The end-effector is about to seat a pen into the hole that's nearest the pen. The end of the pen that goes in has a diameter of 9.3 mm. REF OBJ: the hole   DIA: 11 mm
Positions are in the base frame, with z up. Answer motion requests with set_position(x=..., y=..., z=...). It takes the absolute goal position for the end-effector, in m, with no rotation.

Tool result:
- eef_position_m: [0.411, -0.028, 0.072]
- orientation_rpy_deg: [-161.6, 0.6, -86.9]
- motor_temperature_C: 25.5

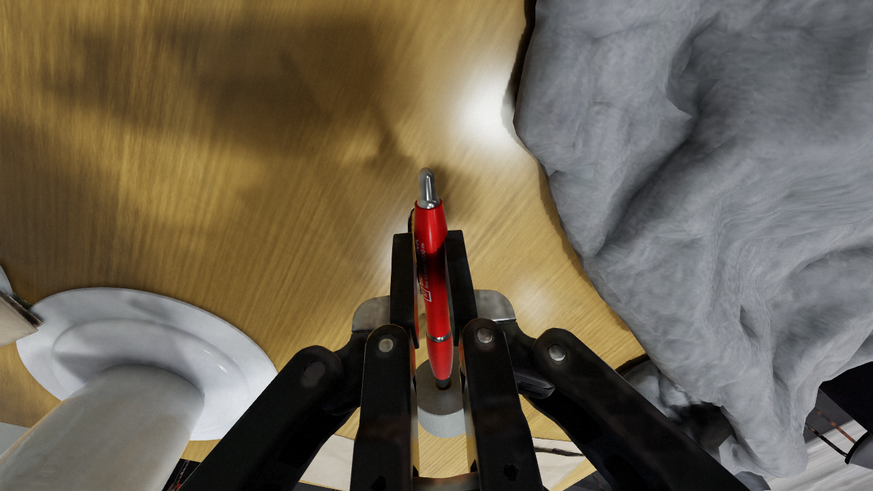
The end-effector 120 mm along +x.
set_position(x=0.531, y=-0.028, z=0.072)
